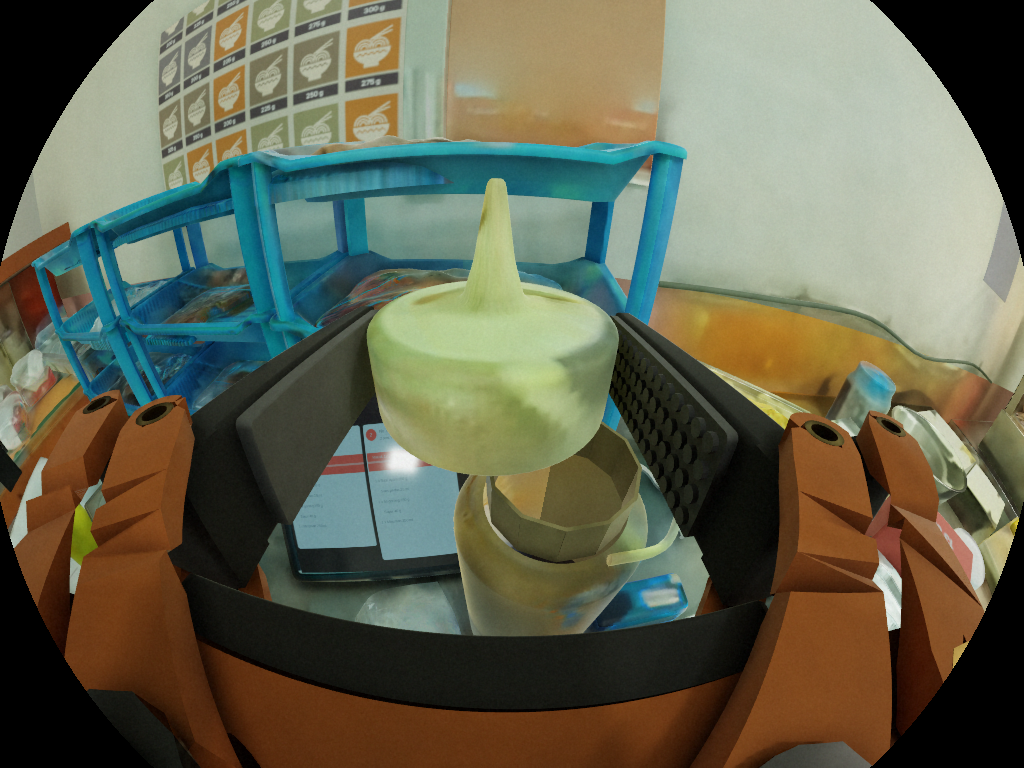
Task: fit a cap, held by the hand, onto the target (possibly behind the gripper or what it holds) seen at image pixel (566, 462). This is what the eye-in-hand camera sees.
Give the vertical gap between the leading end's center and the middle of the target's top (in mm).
33
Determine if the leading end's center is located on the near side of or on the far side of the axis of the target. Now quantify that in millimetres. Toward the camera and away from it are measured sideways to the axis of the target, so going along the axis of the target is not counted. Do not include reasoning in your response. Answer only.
7 mm to the near side
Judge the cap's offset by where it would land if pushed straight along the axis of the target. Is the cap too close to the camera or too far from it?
Too close
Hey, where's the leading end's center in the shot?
[491, 396]
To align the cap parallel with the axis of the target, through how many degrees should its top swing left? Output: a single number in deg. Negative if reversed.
-1
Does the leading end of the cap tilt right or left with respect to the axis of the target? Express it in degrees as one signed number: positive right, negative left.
1
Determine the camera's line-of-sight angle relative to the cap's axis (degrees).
56
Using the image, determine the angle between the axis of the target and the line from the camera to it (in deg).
42
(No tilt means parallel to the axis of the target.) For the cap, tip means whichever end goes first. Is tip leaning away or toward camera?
toward
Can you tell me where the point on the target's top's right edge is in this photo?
[641, 469]
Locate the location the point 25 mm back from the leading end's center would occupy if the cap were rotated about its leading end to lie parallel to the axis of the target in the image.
[493, 318]
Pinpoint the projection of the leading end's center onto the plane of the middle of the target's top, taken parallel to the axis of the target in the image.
[490, 468]
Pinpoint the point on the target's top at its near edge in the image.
[563, 530]
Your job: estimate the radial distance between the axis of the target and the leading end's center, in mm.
27
